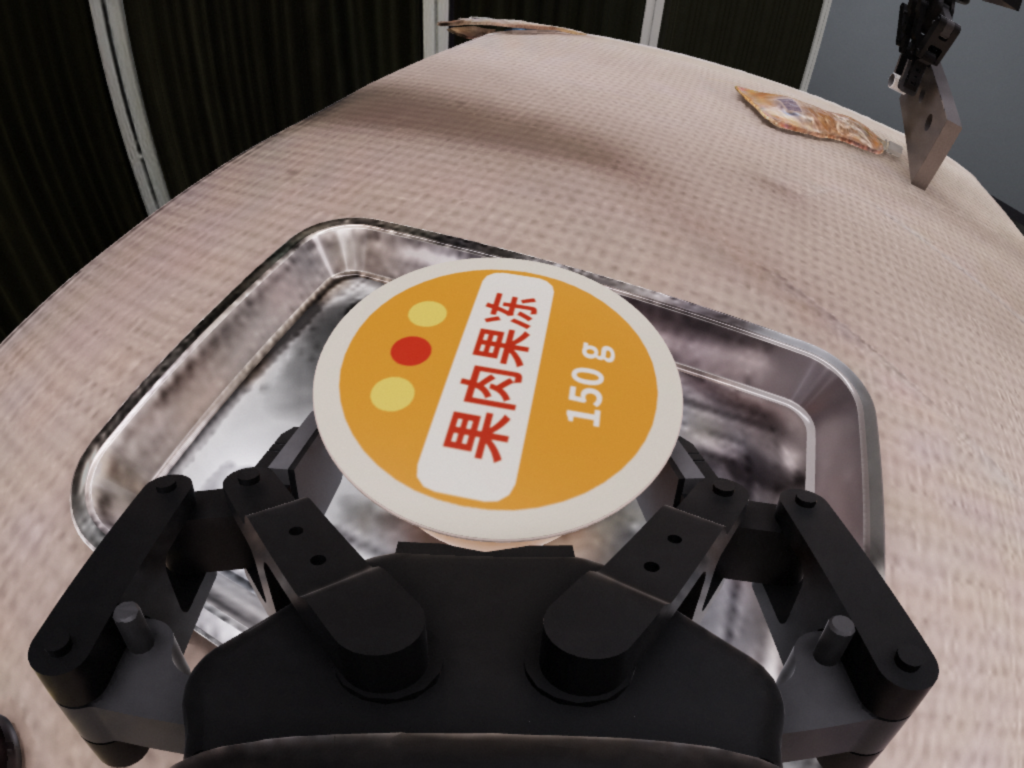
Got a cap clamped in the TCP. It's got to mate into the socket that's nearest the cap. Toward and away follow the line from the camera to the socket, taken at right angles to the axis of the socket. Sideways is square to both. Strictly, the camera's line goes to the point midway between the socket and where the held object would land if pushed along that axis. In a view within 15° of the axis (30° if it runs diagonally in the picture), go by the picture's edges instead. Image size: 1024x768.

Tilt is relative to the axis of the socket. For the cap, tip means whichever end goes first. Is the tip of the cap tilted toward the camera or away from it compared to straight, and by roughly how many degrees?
Away from the camera, 9°

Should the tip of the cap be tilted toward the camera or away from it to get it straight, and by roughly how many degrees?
Toward the camera, 9°
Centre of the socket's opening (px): [922, 94]
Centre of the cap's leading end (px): [906, 87]
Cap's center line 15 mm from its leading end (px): [895, 82]
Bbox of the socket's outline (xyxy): [918, 87, 925, 102]
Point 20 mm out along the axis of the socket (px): [906, 87]
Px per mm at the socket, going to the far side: 0.2
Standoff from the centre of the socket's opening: 20 mm
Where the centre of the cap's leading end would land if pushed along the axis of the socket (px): [921, 95]
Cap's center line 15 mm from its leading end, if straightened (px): [894, 82]
